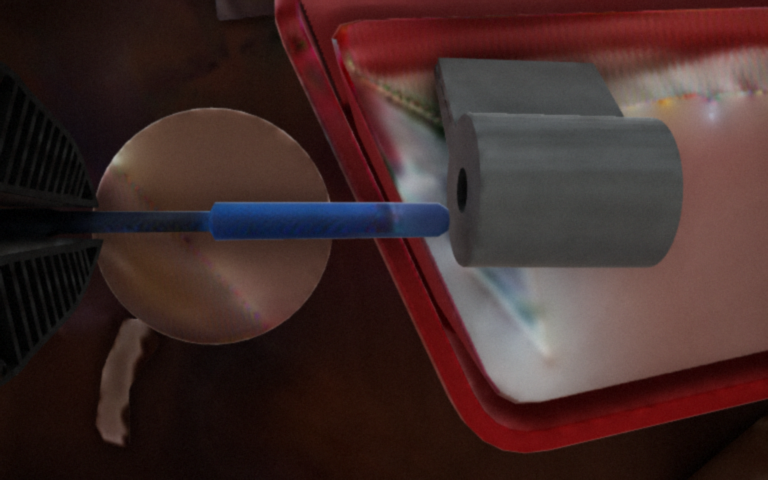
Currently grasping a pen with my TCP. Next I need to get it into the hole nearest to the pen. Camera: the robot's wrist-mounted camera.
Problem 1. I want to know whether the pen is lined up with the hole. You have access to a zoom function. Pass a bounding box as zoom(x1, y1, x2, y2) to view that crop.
zoom(300, 100, 540, 340)
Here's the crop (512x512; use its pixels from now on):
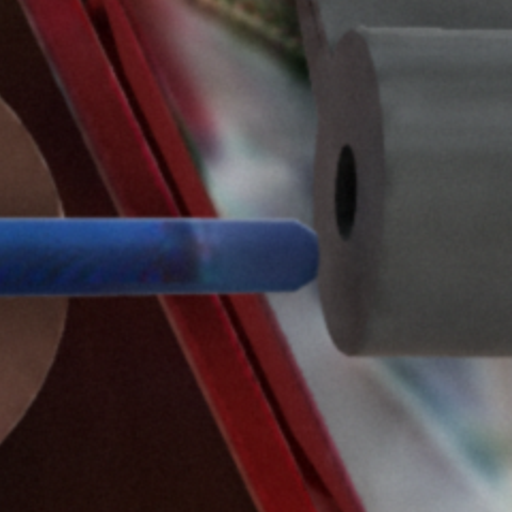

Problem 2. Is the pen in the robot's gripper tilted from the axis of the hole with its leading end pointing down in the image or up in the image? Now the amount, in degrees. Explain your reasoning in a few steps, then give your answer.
Leading end at [316, 255]
30 mm back along its center line: [38, 257]
If it were straight, that would be at [38, 252]
The difference has a component of 5.2 px down in the image
At about 9.36 px/mm, that's 5.2 / 9.36 = 0.6 mm
Its tail end leans asin(0.6 / 30) = 1° that way, so its leading end points up in the image
Final answer: up, 1°

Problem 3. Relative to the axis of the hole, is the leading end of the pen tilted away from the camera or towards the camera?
towards

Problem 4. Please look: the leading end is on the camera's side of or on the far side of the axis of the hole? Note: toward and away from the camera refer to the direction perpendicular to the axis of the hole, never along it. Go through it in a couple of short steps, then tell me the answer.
Leading end at [316, 255], hole at [345, 192]
Gap along the axis ≈ 4.4 mm
Pushed straight in, it lands at [355, 256]
Its miss has a component of 11.4 px towards the camera
Scale that way ≈ 2.03 px/mm
Offset = 11.4 / 2.03 = 5.6 mm
Final answer: camera's side

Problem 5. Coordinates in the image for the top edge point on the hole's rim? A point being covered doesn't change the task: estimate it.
[346, 143]

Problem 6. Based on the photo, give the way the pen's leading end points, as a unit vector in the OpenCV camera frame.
[1.00, -0.01, 0.04]

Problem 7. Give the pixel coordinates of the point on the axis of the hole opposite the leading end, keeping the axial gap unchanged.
[306, 192]
